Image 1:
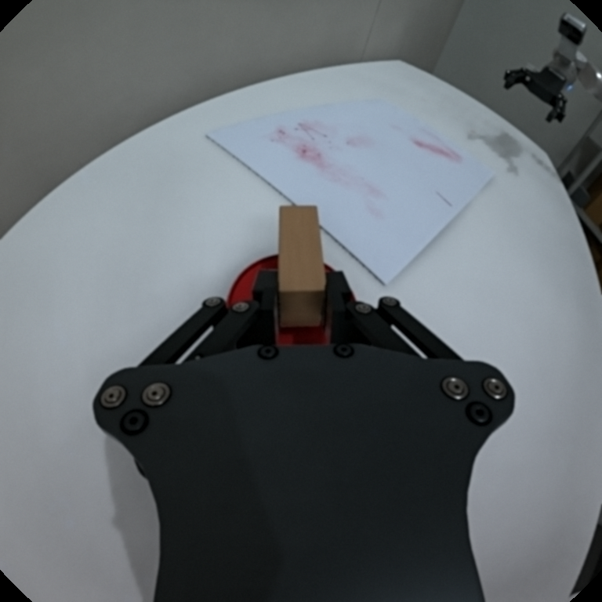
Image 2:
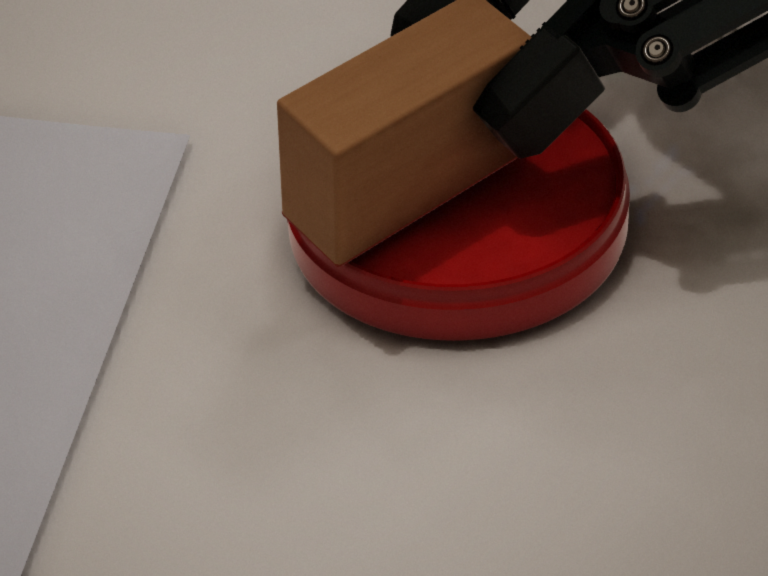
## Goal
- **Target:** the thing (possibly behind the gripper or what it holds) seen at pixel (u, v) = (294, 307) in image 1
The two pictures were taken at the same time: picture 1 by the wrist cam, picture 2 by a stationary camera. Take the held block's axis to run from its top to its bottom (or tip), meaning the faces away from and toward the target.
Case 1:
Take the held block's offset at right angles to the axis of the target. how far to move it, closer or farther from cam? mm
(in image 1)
closer, 11 mm

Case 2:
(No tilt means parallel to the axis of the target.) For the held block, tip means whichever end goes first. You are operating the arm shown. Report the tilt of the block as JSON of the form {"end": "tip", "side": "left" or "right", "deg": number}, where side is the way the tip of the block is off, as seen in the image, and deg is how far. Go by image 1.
{"end": "tip", "side": "right", "deg": 8}

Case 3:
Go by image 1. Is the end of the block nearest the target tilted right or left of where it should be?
right
